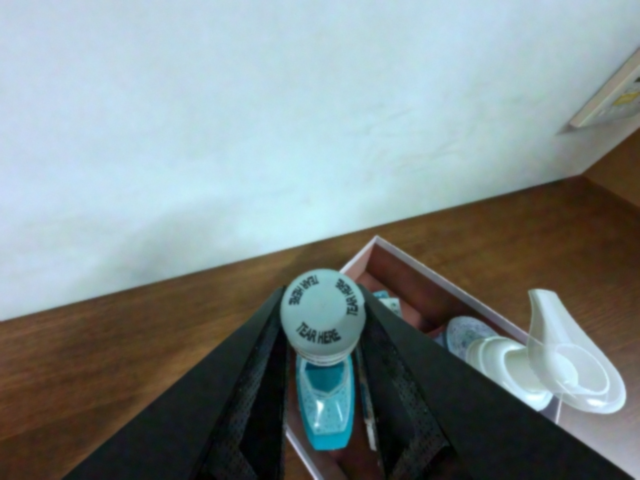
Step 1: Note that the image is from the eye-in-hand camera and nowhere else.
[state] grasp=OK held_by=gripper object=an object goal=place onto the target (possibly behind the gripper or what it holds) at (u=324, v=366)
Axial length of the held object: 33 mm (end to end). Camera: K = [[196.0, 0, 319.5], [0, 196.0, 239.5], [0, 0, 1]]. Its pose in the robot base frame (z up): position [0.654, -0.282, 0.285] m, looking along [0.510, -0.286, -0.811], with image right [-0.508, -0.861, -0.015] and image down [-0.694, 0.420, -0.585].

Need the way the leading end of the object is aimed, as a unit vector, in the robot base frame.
[-0.03, 0.01, -1.00]

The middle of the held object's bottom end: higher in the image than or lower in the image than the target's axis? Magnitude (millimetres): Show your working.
Leading end at (323, 327), target at (324, 366)
Gap along the axis ≈ 22.9 mm
Pushed straight on, it lands at (323, 336)
Its miss has a component of 29.9 px up in the image
Scale that way ≈ 2.03 px/mm
Offset = 29.9 / 2.03 = 14.7 mm
Answer: Higher, 14.7 mm

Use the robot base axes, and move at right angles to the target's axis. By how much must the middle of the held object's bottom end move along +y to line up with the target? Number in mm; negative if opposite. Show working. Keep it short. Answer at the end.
Move right ≈ 0.4 mm, along [-0.51, -0.86, 0.00]
Move down in the image ≈ 14.7 mm, along [-0.86, 0.51, 0.00]
y: 0.4 × -0.86 + 14.7 × 0.51 = 7.2 mm
Answer: 7.2

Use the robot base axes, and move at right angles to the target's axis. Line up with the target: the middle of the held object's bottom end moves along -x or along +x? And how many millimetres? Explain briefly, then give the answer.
Move right ≈ 0.4 mm, along [-0.51, -0.86, 0.00]
Move down in the image ≈ 14.7 mm, along [-0.86, 0.51, 0.00]
x: 0.4 × -0.51 + 14.7 × -0.86 = -12.8 mm
Answer: -x, 12.8 mm

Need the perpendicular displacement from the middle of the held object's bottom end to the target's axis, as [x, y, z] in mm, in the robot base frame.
[-12.9, 7.1, 0.0]

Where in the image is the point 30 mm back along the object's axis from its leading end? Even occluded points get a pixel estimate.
(322, 307)

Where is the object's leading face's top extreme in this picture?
(323, 296)

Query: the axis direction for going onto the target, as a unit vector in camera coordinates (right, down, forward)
[0.02, 0.58, 0.81]

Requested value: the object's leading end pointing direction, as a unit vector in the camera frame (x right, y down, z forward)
[0.02, 0.61, 0.80]

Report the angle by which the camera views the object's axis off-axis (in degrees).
13°

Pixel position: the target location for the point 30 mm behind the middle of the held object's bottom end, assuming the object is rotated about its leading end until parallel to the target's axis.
(323, 309)

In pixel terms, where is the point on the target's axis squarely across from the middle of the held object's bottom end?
(324, 363)
